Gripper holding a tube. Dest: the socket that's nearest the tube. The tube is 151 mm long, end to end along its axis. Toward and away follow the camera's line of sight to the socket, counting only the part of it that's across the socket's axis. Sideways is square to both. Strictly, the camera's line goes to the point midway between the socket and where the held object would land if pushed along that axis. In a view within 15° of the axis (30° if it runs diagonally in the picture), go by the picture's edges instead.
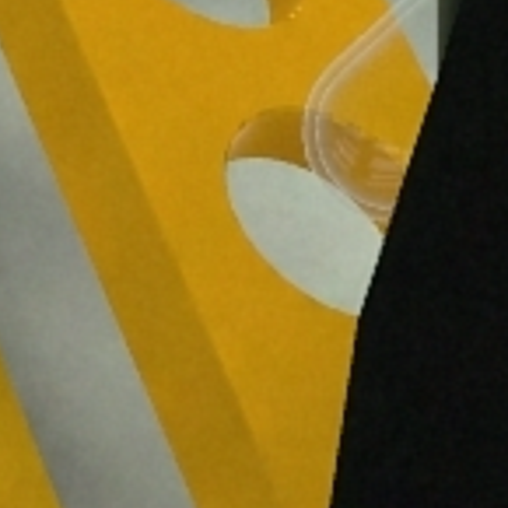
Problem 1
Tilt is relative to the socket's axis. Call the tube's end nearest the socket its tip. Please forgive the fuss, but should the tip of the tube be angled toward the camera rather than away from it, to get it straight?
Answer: No
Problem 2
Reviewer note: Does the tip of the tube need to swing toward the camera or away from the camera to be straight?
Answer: The tip needs to swing 16° away from the camera.
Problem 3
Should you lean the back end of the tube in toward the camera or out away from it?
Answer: toward
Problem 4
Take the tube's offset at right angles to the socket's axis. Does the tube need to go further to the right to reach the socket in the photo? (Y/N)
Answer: Y
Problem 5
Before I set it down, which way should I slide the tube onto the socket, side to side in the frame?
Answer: Right
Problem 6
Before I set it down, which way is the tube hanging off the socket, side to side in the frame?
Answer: Left
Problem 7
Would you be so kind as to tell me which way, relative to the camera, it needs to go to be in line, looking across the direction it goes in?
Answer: Away from the camera
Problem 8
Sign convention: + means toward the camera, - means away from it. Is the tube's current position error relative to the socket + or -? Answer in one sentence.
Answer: The error is +.
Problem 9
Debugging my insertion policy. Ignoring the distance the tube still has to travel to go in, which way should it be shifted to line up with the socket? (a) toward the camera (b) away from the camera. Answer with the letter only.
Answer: b
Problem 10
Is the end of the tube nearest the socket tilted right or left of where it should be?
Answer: left
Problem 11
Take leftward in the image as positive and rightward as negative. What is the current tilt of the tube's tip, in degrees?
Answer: 6°
